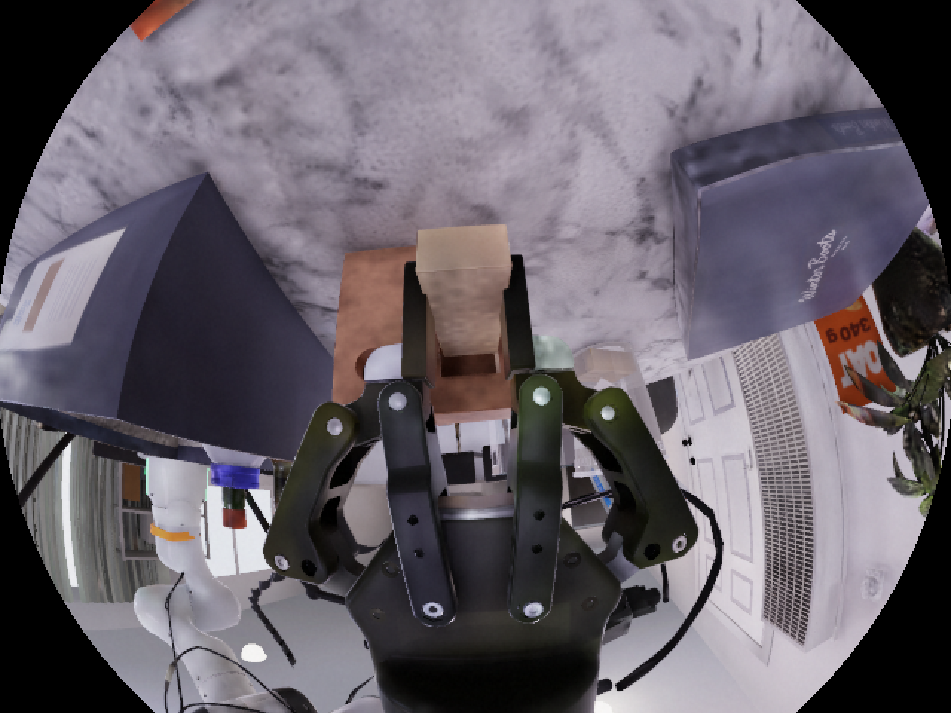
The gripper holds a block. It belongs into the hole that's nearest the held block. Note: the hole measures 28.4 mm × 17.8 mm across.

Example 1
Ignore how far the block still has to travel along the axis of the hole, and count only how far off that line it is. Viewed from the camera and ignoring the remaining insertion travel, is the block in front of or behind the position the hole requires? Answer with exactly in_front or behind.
behind

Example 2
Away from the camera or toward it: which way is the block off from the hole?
away

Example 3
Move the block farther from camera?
No

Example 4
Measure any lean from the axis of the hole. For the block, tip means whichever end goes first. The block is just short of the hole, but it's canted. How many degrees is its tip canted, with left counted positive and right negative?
-3°

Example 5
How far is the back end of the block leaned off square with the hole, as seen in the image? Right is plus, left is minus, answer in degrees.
-3°

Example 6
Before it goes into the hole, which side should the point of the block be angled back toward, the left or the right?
It should be angled back toward the left.

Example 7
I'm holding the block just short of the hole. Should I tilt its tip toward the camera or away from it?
Toward the camera.

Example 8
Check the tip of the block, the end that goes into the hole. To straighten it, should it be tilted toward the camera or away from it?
Toward the camera
